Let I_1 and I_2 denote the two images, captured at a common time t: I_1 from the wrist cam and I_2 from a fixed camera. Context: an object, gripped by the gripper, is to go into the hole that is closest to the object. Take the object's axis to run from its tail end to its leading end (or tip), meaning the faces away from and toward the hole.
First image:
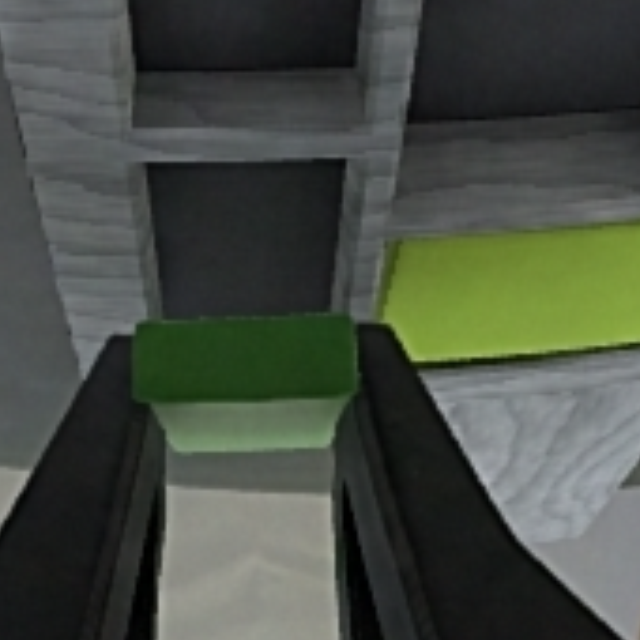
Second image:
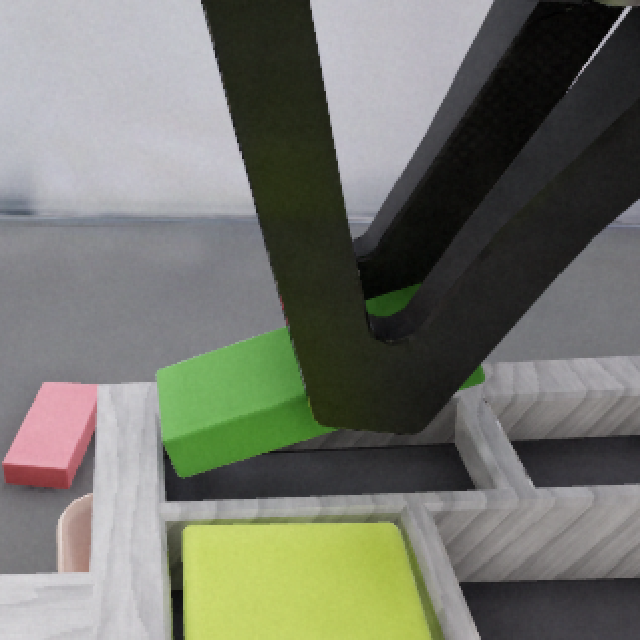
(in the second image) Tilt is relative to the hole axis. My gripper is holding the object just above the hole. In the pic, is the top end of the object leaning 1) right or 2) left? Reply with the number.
2
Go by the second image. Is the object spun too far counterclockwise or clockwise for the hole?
Counterclockwise
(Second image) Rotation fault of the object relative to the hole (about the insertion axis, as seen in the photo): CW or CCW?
CCW
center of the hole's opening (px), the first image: (248, 293)
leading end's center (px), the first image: (247, 361)
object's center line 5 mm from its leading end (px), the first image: (249, 407)
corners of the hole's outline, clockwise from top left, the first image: (132, 165), (365, 160), (333, 383), (161, 386)
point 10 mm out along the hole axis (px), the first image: (250, 372)
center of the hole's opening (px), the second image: (315, 447)
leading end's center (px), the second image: (316, 396)
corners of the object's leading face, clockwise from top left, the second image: (171, 407), (446, 315), (489, 384), (179, 481)
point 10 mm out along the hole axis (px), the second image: (315, 390)
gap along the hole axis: 9 mm
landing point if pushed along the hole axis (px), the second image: (316, 446)
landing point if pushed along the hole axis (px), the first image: (245, 293)
